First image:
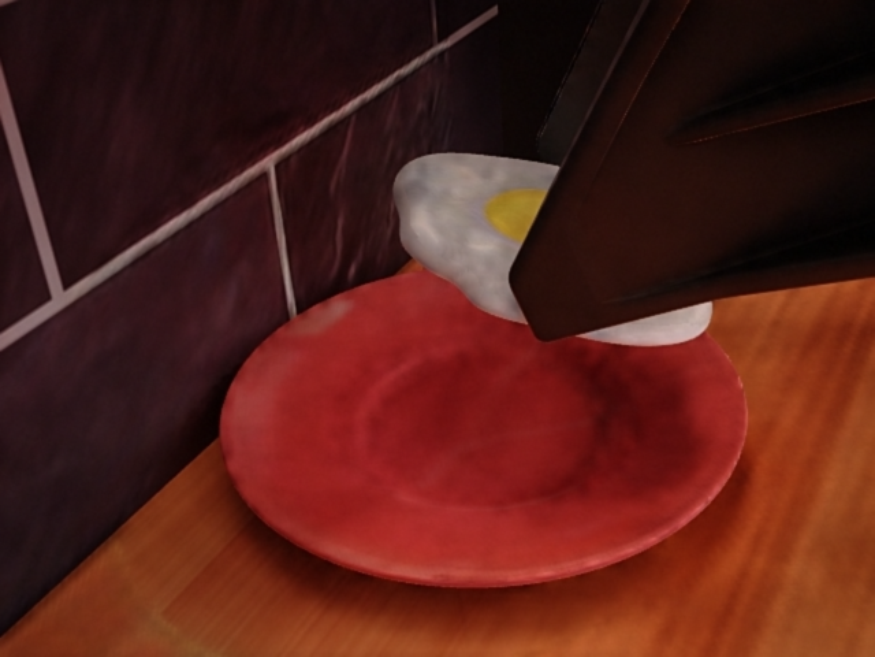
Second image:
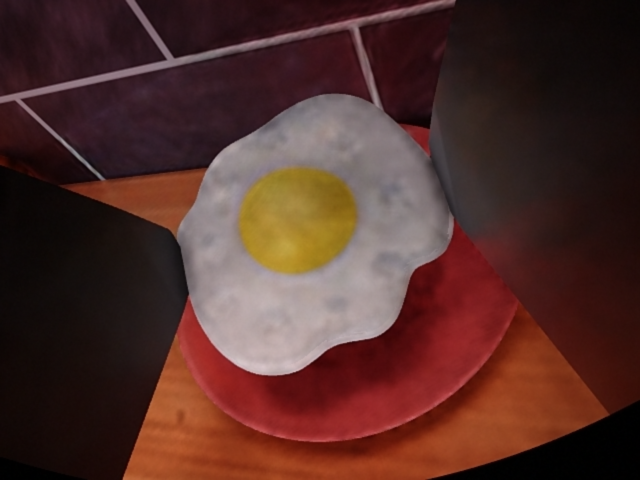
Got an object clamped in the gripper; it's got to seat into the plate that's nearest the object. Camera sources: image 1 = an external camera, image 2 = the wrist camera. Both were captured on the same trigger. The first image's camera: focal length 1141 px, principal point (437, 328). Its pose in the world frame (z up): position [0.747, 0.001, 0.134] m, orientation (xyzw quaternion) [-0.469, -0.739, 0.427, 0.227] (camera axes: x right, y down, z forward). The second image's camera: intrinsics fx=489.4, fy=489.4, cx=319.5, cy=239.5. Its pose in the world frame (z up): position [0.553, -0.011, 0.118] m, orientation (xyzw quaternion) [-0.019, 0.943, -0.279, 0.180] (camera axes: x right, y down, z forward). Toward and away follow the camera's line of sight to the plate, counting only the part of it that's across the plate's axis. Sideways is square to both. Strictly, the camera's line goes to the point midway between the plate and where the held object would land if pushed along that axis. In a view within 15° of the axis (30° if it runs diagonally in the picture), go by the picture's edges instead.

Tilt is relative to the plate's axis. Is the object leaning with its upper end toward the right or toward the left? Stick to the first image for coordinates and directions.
Its upper end is leaning toward the right.
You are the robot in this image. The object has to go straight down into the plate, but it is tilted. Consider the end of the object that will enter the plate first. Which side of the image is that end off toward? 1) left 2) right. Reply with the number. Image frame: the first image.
1
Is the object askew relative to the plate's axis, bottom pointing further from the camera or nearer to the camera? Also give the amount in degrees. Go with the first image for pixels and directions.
Nearer, 1.4 degrees
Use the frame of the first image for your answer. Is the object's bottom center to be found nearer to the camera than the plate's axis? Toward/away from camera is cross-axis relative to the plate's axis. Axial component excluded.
Yes
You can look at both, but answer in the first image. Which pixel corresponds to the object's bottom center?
(543, 254)
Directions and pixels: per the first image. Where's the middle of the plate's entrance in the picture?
(483, 389)
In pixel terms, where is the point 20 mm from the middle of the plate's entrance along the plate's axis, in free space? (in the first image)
(478, 295)
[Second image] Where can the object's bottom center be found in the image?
(306, 228)
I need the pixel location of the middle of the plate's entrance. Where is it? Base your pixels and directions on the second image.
(337, 254)
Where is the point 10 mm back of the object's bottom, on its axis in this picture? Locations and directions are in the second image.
(294, 210)
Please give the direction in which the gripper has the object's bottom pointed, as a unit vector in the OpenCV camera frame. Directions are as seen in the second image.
[0.21, 0.31, 0.93]
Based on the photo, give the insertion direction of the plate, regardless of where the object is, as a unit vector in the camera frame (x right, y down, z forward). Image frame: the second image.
[0.33, 0.53, 0.78]
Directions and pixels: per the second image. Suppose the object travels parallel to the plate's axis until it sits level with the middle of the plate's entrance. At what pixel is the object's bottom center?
(345, 289)
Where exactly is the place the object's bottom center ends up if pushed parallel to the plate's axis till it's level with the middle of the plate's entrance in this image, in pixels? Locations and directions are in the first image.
(545, 391)
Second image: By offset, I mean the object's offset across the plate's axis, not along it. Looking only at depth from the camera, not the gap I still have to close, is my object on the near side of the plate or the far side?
It's on the near side.
